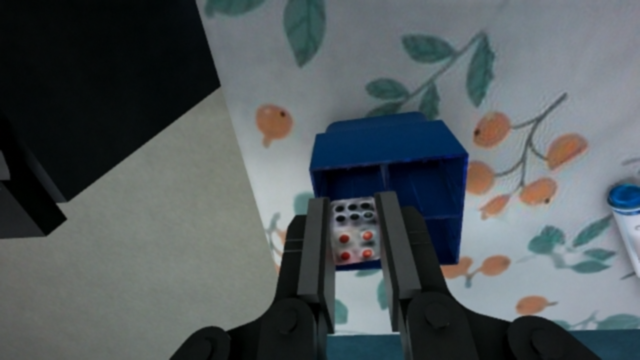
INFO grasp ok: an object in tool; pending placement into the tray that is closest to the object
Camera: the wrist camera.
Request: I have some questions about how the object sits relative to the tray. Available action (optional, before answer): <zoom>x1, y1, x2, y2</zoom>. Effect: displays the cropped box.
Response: <zoom>250, 100, 410, 260</zoom>
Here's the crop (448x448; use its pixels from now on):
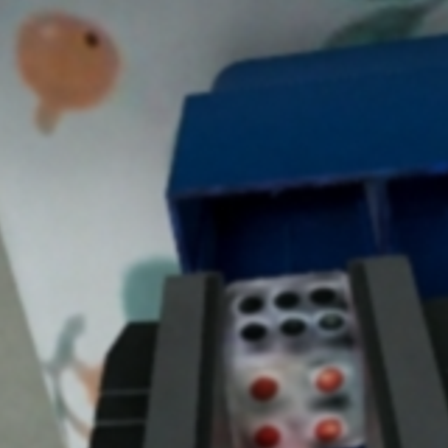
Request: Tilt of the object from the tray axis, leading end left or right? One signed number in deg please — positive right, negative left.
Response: 0
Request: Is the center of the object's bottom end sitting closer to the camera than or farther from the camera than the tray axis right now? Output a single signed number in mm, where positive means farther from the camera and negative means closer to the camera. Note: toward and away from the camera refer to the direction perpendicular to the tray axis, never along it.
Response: -4.5
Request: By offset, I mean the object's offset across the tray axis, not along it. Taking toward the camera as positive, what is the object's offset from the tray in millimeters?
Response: 4.5 mm
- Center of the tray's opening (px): [285, 271]
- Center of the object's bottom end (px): [289, 322]
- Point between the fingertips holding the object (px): [292, 358]
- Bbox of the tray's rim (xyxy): [175, 178, 386, 350]
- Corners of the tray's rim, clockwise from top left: [175, 199], [378, 178], [386, 336], [206, 350]
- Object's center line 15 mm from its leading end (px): [294, 406]
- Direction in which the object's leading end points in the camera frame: [0.06, -0.54, 0.84]
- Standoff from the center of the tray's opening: 17.8 mm
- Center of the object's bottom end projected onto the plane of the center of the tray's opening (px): [286, 246]
